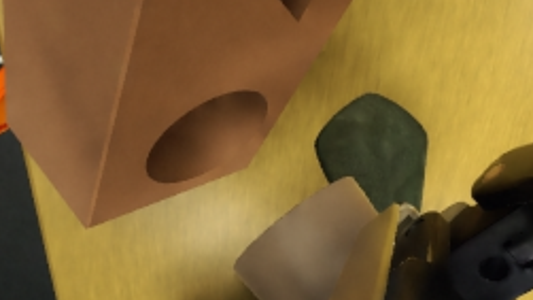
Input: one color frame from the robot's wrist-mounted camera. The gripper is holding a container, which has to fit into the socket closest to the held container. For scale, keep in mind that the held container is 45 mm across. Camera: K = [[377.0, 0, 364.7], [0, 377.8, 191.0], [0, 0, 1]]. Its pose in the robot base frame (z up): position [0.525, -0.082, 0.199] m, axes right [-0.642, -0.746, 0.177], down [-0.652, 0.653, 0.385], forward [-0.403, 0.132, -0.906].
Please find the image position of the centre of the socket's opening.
(212, 139)

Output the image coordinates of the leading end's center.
(296, 223)

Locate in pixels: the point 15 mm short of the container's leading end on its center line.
(326, 261)

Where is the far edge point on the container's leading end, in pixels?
(301, 231)

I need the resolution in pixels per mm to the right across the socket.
3.0

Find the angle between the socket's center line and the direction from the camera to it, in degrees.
65°

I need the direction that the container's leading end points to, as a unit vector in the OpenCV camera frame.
[-0.63, -0.77, 0.11]

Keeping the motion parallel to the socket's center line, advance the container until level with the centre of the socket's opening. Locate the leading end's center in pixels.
(213, 122)

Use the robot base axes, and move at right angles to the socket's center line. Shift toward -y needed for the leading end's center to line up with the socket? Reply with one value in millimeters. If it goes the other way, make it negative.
-6.6

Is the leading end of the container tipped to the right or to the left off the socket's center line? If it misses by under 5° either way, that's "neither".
neither

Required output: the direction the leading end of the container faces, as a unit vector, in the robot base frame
[0.86, -0.01, -0.51]

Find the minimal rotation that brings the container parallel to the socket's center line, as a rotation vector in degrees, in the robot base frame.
[0, -1, 1]

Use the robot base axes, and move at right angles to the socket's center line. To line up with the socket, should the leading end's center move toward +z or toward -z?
-z

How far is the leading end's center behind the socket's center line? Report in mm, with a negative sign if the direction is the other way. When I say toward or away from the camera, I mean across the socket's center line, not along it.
-9.2

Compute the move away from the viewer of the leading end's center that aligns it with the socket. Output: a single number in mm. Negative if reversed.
9.2
